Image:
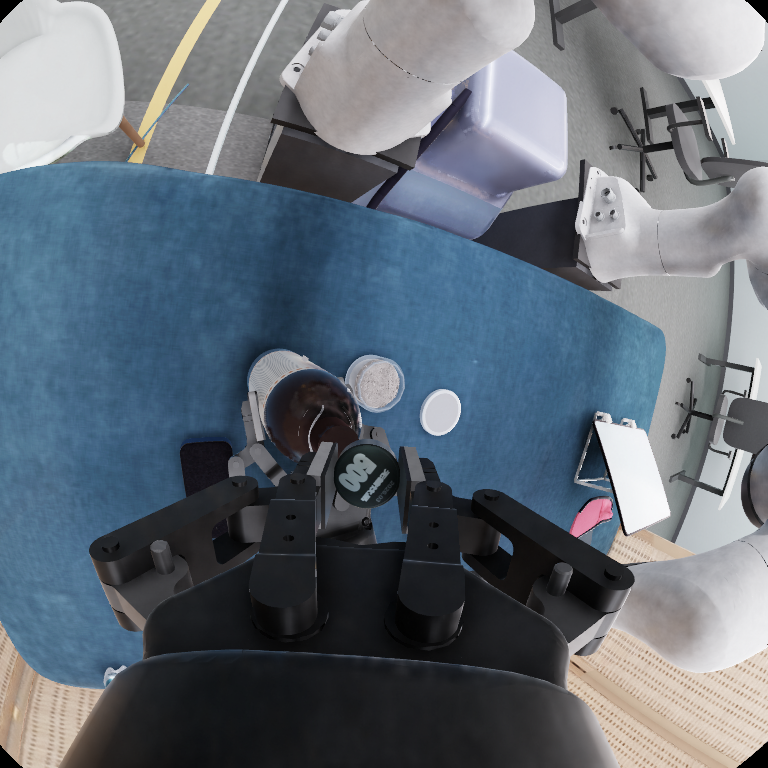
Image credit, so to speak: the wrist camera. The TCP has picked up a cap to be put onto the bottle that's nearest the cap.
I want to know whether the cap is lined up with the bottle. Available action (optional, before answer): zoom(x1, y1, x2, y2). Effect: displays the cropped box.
zoom(300, 380, 430, 510)
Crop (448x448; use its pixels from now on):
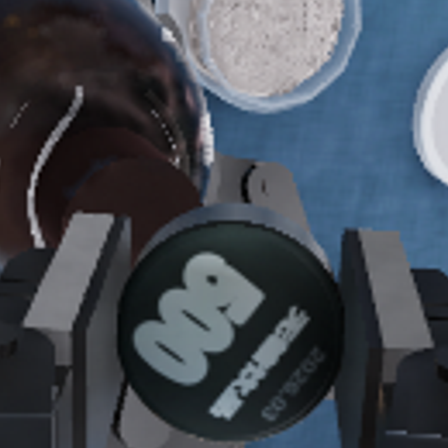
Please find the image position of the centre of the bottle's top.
[134, 229]
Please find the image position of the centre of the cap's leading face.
[232, 306]
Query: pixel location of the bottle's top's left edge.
[60, 241]
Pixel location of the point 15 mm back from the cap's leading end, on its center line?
[230, 335]
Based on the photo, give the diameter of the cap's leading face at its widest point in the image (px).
212 px
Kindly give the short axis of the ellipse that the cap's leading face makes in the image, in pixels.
203 px
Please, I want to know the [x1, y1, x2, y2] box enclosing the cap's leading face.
[127, 202, 339, 407]
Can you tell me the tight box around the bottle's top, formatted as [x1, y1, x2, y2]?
[61, 156, 204, 298]
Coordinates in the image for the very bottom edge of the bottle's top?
[137, 298]
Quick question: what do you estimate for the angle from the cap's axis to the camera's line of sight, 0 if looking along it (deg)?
13°
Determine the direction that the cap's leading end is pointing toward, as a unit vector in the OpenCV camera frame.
[-0.03, 0.00, 1.00]
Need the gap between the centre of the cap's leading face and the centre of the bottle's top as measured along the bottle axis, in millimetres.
37 mm
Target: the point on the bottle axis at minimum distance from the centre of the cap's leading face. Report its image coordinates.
[229, 326]
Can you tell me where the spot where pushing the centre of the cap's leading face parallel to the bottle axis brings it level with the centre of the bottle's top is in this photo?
[136, 212]
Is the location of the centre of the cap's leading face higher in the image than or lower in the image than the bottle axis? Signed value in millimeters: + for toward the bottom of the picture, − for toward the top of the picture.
-3
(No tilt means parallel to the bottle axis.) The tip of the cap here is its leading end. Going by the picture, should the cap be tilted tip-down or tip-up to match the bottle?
tip-up
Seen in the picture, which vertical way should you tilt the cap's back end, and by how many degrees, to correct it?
Down, 13°
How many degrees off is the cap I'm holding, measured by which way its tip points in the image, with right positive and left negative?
24°
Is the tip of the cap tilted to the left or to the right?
The tip is tilted to the right.
